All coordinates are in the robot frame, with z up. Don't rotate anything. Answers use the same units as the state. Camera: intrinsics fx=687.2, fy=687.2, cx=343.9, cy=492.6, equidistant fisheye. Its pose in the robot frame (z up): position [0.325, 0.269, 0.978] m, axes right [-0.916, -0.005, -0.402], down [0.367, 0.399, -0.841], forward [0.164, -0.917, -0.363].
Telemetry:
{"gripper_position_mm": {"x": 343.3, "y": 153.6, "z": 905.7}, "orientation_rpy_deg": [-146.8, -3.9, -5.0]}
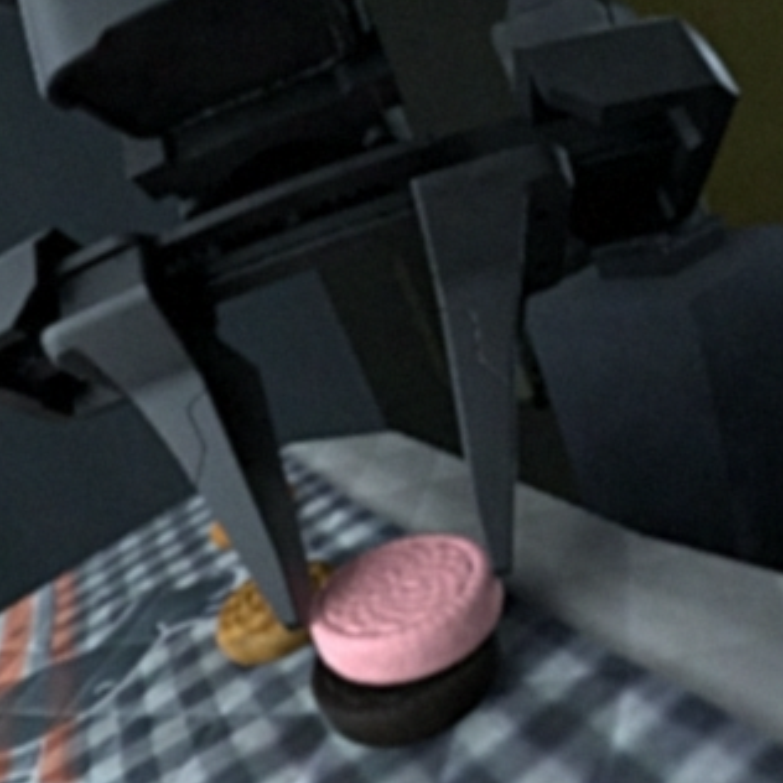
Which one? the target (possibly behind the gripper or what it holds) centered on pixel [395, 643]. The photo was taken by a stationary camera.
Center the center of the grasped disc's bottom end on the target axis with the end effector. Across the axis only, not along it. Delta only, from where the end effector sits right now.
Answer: {"x": 4.7, "y": 2.6, "z": 0.0}
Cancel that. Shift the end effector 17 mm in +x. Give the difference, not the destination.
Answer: {"x": 17.0, "y": 0.0, "z": 0.0}
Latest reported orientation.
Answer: [-146.8, -3.9, -5.0]
